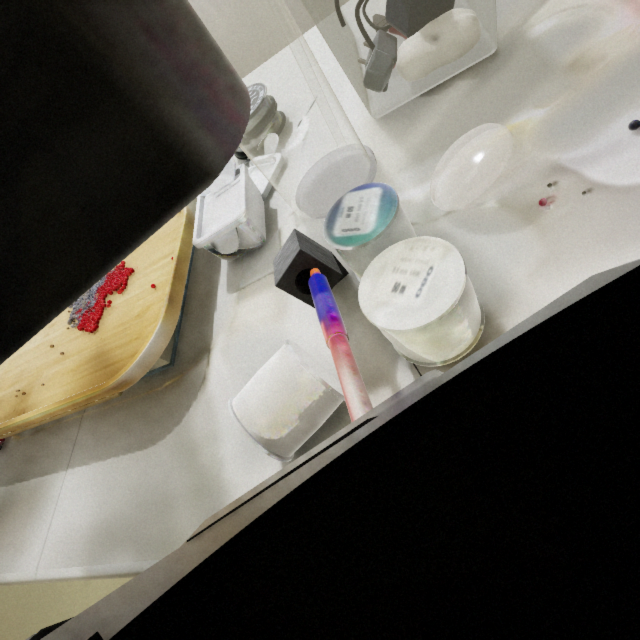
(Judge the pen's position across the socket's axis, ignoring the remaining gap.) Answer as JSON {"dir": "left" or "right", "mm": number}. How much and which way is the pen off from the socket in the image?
{"dir": "right", "mm": 4.5}

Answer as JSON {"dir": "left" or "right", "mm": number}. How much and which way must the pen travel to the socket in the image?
{"dir": "left", "mm": 4.5}

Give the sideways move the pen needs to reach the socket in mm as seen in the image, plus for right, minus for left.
-4.5 mm

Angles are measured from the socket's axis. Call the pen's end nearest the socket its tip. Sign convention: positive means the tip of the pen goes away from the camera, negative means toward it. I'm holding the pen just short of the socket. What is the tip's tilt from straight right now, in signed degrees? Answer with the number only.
-5

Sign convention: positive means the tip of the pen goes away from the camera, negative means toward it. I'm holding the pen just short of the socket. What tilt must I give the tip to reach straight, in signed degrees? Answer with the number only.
5

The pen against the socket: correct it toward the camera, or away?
away

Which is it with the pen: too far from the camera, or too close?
Too close to the camera, 6.2 mm.
